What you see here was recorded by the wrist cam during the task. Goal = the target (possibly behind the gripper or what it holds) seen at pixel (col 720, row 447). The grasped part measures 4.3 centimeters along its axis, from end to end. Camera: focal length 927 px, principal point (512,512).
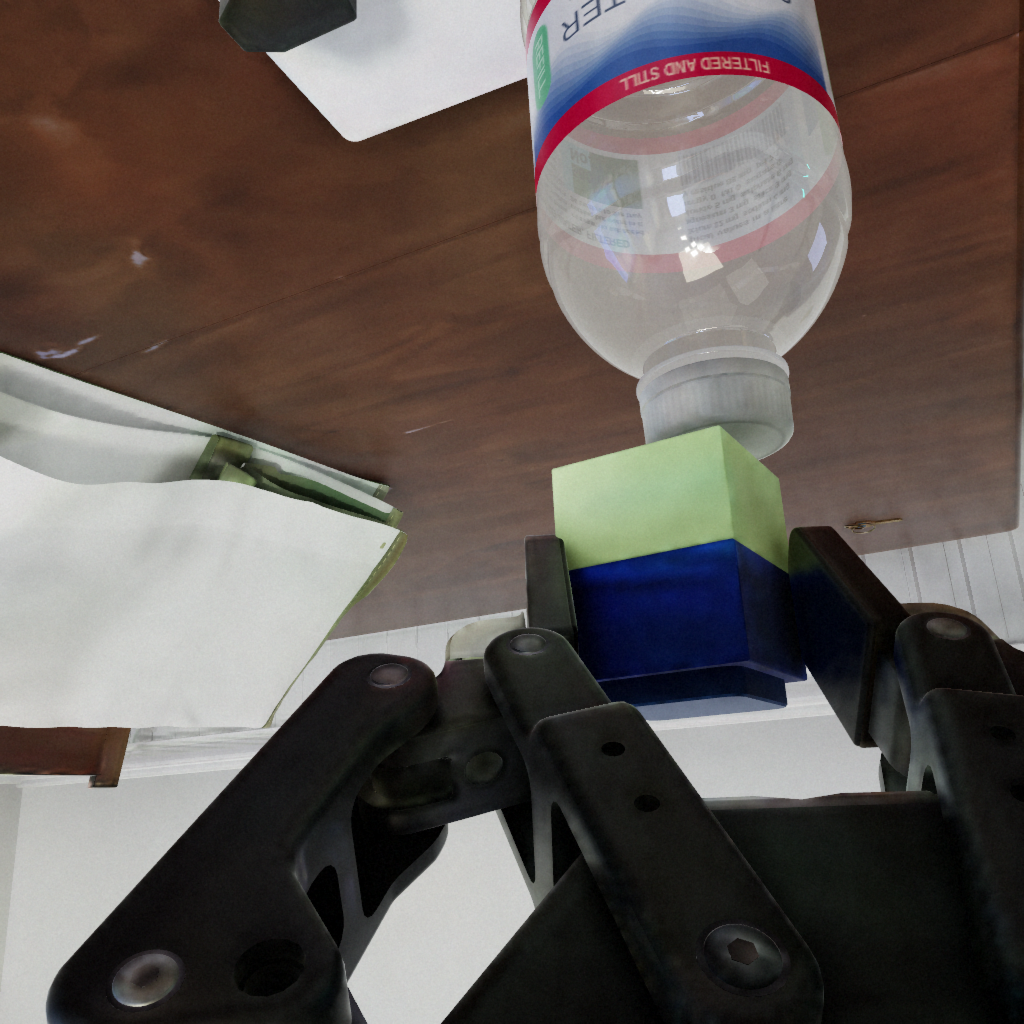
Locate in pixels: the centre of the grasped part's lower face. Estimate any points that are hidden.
(668,473)
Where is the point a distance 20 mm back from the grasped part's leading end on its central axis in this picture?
(679,578)
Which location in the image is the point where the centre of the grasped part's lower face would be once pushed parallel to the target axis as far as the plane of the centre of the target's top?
(664,443)
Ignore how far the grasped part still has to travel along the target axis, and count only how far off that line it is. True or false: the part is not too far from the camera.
True
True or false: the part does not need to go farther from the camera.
False
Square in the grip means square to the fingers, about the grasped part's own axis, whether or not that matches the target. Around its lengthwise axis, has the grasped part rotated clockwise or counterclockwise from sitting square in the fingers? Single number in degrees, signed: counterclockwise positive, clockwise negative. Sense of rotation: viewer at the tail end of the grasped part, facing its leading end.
32
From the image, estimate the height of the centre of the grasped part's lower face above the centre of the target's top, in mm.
6.0 mm
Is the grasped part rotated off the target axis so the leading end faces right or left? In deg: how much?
right, 1°
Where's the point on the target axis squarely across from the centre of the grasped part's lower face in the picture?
(724,476)
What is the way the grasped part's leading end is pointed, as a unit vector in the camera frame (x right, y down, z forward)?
[-0.04, -0.95, 0.32]
